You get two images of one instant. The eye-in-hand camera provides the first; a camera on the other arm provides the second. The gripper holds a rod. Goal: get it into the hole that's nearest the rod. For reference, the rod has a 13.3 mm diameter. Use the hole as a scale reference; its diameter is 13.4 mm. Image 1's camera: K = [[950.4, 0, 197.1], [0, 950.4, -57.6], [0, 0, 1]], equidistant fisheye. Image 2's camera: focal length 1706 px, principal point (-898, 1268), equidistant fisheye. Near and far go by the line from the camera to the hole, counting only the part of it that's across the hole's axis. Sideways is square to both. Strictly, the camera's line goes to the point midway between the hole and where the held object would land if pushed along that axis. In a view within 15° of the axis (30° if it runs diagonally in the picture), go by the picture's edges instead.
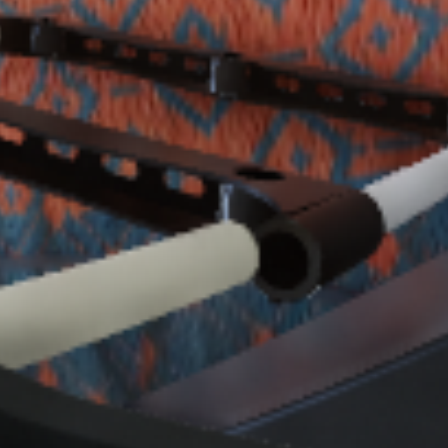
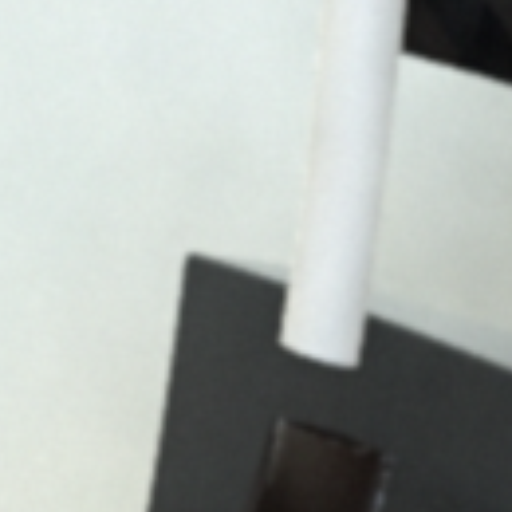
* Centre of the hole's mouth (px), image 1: (281, 260)
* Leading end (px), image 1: (231, 252)
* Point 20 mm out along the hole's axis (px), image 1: (232, 284)
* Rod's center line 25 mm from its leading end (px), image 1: (150, 281)
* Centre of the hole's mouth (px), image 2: (331, 436)
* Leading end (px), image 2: (319, 352)
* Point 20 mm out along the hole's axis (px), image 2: (350, 325)
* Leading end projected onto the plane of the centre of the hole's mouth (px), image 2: (305, 431)
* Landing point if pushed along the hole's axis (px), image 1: (265, 237)
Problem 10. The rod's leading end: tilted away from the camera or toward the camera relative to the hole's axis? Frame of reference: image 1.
Toward
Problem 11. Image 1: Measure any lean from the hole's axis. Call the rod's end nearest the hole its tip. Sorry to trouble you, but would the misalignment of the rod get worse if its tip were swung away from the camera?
No
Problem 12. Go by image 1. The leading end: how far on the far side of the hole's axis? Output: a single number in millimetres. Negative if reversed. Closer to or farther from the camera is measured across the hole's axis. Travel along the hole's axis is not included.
1
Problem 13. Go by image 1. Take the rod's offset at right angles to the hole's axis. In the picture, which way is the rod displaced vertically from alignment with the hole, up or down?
Up
